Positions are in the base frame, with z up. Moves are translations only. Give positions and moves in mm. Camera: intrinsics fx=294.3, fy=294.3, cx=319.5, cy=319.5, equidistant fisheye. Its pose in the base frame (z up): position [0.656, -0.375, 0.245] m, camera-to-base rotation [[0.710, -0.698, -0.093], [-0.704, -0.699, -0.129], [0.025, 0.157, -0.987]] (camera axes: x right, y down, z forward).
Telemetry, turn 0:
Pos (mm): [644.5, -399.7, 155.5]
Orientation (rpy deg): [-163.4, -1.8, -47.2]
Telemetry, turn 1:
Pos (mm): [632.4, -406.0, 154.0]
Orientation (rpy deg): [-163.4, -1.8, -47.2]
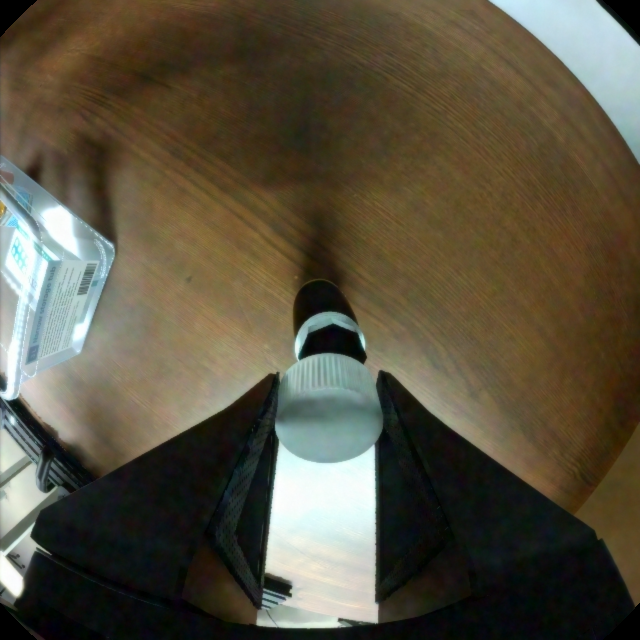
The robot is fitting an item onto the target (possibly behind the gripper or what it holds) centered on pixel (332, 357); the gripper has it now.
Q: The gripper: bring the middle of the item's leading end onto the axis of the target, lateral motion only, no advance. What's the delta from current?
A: [7.0, 3.1, 0.0]
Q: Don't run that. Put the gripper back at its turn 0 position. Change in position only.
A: [12.1, 6.3, 1.5]
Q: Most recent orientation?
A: [-163.4, -1.8, -47.2]
